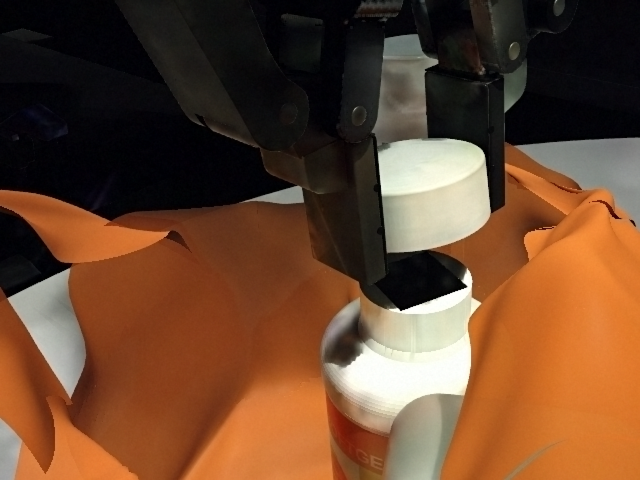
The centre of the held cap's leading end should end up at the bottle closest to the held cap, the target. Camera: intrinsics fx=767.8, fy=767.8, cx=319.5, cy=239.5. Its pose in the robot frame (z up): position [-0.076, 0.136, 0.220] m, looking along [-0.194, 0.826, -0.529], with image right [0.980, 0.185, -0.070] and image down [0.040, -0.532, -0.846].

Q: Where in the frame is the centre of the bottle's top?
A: (415, 279)

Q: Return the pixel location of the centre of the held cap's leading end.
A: (414, 218)

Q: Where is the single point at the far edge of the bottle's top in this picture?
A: (414, 248)

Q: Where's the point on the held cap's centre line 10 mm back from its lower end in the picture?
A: (409, 182)

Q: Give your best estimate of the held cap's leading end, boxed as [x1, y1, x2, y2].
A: [340, 189, 490, 252]

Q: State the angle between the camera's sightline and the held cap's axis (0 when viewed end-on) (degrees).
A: 67°

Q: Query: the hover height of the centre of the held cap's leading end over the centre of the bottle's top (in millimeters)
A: 19 mm

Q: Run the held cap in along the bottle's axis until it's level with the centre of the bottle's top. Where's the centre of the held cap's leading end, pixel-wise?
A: (414, 279)

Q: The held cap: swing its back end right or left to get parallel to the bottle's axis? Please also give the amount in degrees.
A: right, 7°

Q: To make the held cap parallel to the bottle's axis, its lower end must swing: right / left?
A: left

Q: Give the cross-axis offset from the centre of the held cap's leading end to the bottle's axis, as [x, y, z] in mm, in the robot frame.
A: [0.2, -0.2, 0.0]

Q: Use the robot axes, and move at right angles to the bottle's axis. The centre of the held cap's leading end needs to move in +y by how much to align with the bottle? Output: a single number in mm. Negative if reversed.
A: 0

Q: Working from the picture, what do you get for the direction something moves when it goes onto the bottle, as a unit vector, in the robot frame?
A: [0.00, 0.00, -1.00]

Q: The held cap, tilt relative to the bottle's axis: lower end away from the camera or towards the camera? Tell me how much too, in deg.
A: towards, 7°

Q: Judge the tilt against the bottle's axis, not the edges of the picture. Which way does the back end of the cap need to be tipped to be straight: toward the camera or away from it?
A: The back end needs to be tipped toward the camera.

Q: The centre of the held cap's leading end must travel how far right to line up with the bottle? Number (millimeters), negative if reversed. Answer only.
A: 0

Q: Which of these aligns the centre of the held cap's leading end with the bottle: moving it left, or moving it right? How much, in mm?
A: 0 mm
